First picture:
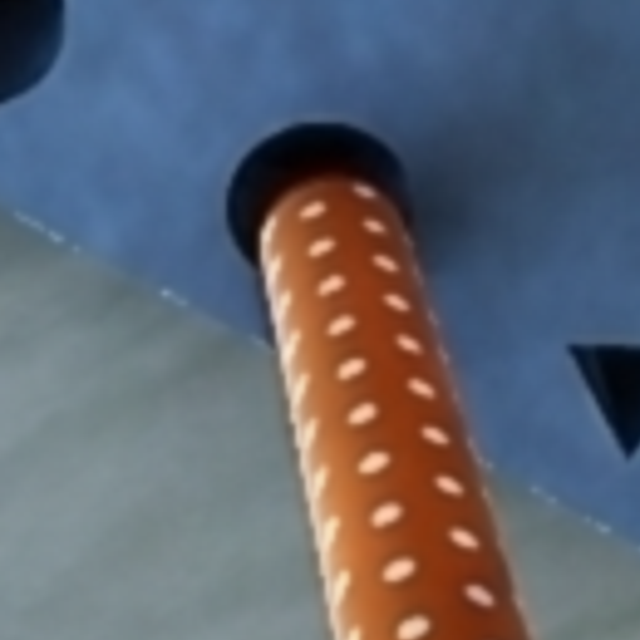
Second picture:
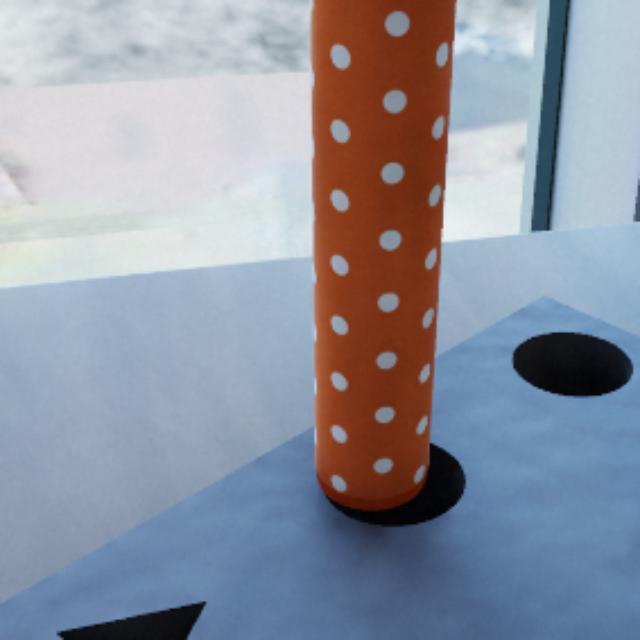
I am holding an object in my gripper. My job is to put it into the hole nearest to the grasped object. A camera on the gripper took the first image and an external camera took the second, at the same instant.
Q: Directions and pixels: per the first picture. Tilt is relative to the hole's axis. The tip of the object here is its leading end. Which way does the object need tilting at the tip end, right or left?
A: Right
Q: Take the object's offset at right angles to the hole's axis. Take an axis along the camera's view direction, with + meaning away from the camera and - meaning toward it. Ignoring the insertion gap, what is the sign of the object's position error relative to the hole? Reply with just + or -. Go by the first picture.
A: +
